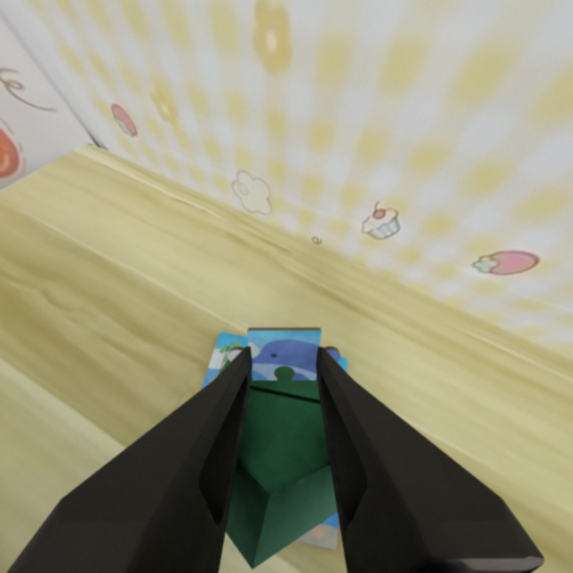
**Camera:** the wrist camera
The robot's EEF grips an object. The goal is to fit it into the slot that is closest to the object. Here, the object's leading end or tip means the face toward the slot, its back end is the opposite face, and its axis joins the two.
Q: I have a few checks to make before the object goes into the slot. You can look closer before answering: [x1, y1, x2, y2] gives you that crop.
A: [140, 270, 360, 490]
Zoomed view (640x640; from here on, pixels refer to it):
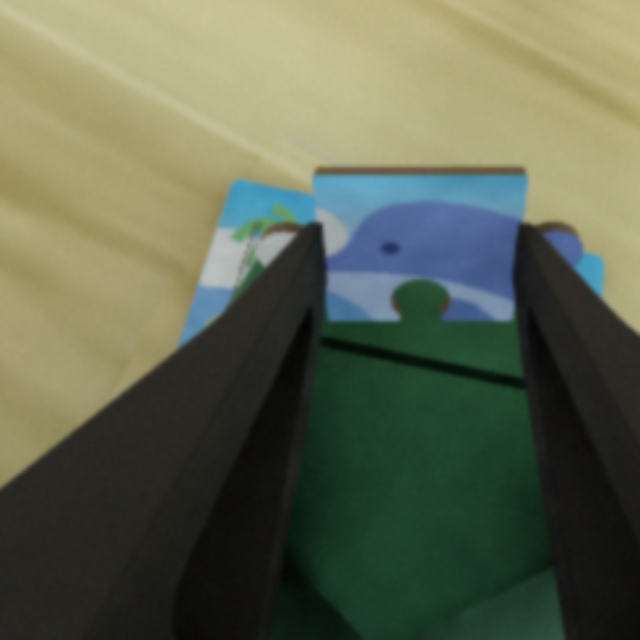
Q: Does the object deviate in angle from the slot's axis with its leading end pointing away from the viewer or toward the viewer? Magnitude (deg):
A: away, 17°
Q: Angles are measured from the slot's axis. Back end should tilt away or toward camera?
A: away
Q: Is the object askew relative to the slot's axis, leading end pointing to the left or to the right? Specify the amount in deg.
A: right, 8°
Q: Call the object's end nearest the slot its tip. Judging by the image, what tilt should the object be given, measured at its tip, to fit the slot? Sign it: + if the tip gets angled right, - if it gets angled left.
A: -8°
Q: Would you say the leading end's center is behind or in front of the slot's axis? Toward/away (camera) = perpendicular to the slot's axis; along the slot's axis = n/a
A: in front
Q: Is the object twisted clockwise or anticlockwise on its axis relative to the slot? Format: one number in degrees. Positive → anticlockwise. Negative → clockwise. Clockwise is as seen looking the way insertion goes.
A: 5
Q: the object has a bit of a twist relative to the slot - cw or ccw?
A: ccw
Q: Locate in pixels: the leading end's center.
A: (420,315)
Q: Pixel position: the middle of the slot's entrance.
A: (409,359)
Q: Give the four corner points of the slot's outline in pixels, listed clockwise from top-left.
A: (270,324), (549,383), (552,395), (265,335)
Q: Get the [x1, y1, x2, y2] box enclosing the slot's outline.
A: [265, 324, 552, 395]
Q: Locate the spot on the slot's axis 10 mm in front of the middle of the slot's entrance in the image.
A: (417,321)
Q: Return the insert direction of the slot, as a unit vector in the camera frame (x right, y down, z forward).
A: [-0.20, 0.96, 0.17]
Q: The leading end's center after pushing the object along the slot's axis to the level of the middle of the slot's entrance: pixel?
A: (408,370)
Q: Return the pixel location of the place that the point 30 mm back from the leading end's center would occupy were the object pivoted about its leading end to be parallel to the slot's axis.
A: (448,188)
